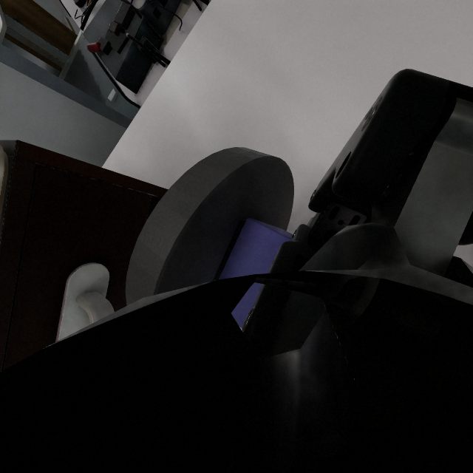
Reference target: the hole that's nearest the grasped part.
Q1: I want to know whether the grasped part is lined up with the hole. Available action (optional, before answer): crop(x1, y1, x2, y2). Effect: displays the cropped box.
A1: crop(130, 160, 330, 360)
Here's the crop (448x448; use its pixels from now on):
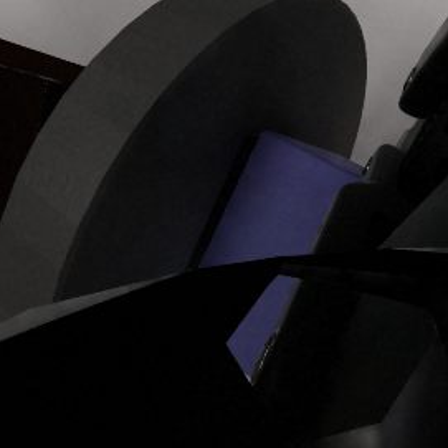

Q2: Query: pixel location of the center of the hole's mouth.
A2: (252, 229)

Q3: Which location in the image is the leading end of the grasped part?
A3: (265, 223)

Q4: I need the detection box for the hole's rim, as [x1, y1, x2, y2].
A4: [158, 134, 322, 329]

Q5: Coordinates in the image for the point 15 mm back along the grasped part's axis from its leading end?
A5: (302, 246)

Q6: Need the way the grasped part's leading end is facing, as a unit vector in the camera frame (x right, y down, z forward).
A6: [-0.76, -0.44, 0.48]

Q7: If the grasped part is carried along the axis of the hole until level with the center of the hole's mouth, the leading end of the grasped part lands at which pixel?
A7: (259, 219)

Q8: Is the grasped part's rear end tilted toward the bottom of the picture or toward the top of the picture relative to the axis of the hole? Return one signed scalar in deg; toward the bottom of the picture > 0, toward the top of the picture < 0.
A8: 1

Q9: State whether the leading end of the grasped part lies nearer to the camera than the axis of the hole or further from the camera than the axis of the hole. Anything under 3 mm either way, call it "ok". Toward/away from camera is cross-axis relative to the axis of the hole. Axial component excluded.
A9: ok

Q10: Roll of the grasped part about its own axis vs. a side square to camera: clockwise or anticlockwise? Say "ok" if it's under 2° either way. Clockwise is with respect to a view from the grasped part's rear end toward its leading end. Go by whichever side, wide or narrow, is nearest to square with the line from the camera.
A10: anticlockwise

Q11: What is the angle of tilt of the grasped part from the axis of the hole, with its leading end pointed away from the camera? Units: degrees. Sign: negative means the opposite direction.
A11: 1

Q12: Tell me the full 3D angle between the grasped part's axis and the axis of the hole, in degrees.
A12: 2°
